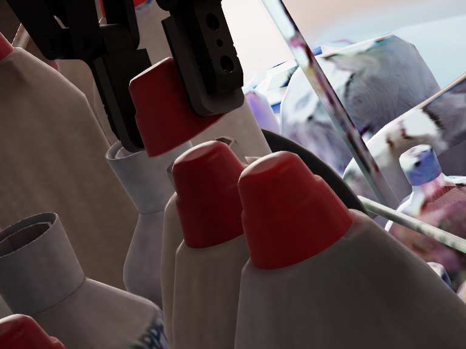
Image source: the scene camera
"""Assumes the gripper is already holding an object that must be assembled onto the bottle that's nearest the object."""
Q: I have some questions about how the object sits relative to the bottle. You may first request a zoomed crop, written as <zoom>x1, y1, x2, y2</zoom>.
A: <zoom>120, 60, 310, 250</zoom>
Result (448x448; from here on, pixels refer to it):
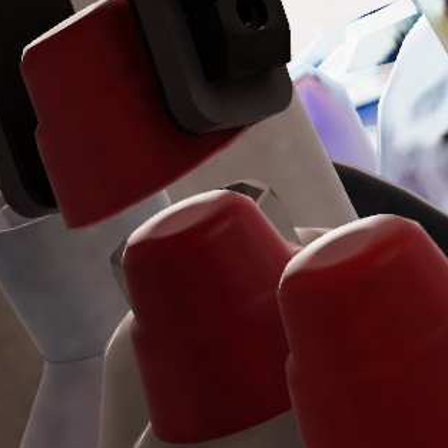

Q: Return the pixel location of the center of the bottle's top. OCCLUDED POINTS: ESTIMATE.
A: [190, 223]

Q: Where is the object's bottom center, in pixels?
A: [164, 174]

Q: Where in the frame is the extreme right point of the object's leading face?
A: [260, 116]

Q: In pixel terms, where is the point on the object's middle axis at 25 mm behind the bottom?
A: [80, 38]

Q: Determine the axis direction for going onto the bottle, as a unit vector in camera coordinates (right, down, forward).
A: [0.42, 0.85, 0.31]

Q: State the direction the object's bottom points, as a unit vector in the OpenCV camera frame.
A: [0.52, 0.84, 0.15]

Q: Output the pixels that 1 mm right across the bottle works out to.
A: 6.4

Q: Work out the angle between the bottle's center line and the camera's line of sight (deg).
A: 73°

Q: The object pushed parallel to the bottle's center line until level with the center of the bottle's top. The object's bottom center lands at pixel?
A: [189, 224]

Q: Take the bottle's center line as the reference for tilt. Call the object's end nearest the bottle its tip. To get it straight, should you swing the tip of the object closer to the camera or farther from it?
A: farther

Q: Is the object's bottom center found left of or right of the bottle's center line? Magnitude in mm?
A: 0 mm

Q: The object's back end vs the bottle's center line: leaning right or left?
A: Left

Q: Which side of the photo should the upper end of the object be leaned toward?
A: The right.
